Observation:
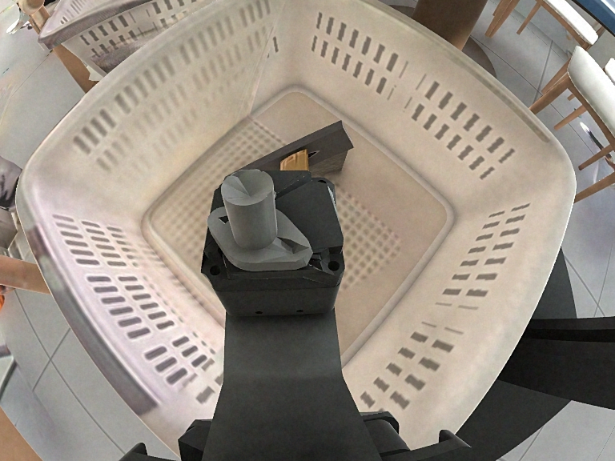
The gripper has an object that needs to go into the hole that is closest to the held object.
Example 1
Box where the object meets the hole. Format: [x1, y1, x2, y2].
[240, 110, 340, 210]
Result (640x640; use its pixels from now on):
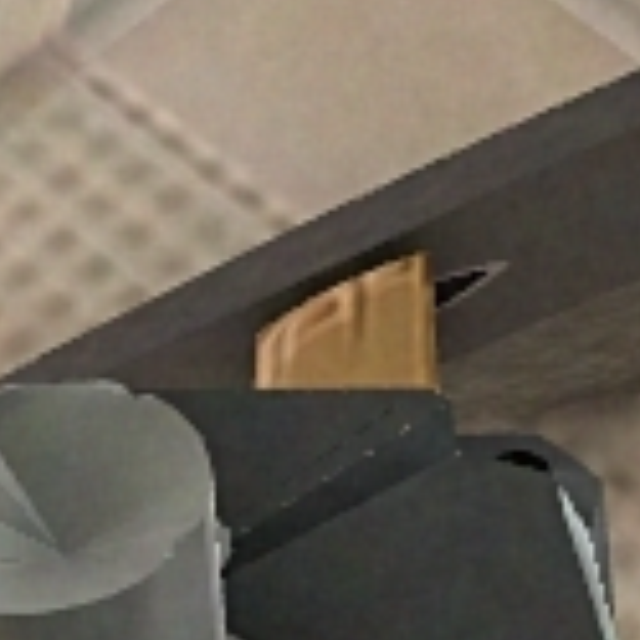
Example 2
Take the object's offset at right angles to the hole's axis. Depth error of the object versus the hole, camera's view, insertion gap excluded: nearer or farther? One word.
nearer
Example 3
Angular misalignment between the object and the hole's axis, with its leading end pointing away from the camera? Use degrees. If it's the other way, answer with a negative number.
2
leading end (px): (342, 291)
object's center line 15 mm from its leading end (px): (342, 346)
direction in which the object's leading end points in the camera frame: [-0.03, -0.77, 0.64]
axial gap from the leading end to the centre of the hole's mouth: 2.9 mm
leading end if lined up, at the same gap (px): (398, 320)
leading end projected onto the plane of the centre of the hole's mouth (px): (343, 281)
